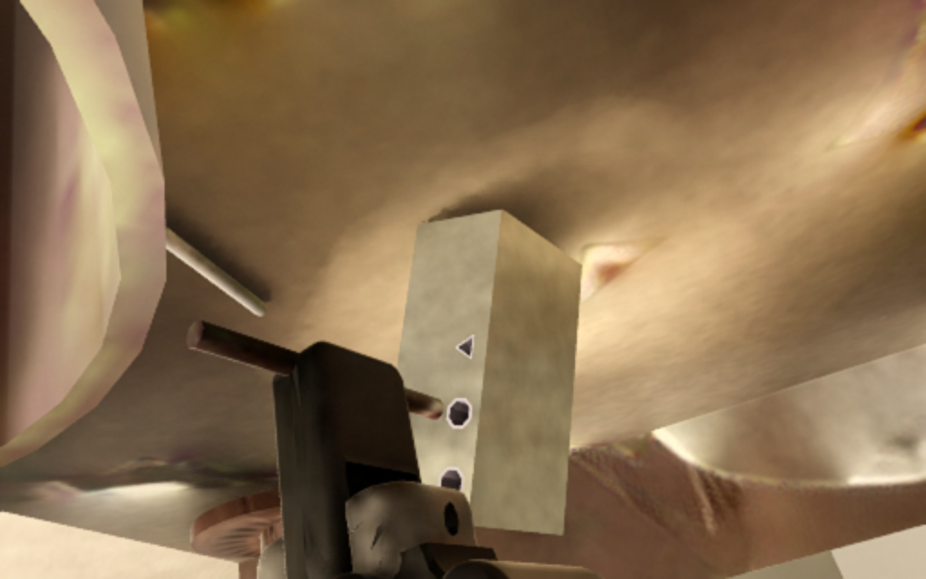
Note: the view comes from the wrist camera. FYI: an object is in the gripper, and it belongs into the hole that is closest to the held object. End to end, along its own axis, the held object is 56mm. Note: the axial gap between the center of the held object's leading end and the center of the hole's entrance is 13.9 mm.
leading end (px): (435, 409)
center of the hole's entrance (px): (459, 413)
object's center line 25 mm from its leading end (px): (345, 381)
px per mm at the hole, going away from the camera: 3.5
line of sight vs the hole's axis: 38.2 degrees
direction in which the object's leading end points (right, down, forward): [0.61, 0.32, 0.72]
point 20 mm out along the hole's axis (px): (400, 395)
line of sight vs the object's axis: 42.2 degrees
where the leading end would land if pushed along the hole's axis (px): (475, 420)
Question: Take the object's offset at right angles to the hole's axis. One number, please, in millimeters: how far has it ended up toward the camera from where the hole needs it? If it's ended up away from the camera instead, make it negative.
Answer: +5 mm
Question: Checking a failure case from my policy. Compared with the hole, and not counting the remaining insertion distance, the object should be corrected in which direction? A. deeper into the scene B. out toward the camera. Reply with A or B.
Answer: A
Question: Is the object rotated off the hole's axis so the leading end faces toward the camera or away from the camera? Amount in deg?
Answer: 2.3 degrees toward
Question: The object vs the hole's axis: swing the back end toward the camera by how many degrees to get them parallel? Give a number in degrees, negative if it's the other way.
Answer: 2.3
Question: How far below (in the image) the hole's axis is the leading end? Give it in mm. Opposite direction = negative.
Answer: 1
